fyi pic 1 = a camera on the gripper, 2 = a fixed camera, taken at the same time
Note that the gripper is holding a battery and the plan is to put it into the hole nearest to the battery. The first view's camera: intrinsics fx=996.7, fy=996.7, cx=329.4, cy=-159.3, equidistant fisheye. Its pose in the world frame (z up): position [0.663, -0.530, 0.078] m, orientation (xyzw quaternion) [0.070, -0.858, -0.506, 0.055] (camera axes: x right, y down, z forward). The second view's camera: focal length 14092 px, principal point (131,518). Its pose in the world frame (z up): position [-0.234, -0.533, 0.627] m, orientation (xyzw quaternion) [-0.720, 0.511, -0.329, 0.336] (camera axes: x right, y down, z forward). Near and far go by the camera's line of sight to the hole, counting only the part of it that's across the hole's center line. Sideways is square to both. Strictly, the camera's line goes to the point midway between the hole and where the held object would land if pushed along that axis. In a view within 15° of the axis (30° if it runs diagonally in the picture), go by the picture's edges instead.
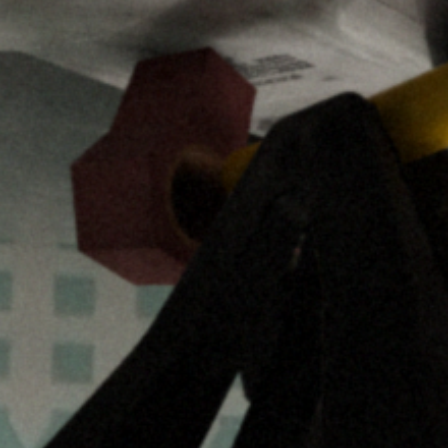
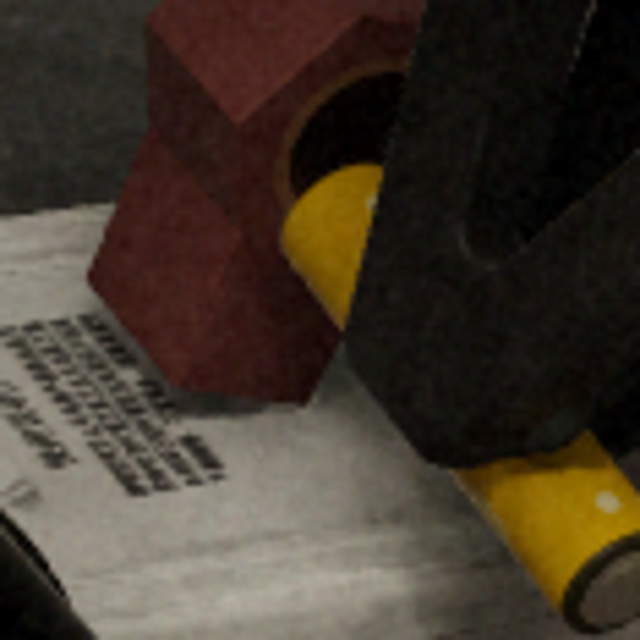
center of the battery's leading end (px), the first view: (239,186)
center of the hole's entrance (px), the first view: (201,197)
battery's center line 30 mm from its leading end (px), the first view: (407,121)
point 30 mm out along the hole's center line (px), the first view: (384,177)
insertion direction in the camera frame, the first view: [-0.84, 0.28, 0.46]
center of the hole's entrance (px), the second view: (367,147)
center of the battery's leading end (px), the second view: (328,201)
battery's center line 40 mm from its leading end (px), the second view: (603,560)
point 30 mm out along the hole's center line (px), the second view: (557,363)
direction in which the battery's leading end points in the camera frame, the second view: [-0.50, -0.67, 0.55]
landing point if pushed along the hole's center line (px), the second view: (309,179)
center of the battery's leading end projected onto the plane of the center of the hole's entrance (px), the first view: (222,188)
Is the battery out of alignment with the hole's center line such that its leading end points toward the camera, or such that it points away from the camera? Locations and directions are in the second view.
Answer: toward
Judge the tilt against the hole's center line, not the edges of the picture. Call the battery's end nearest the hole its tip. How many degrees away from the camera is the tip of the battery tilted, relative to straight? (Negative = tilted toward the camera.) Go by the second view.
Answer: -11°
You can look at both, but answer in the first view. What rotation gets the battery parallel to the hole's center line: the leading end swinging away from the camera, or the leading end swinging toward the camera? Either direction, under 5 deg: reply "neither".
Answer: neither
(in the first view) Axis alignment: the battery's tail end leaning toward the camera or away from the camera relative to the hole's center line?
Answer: toward
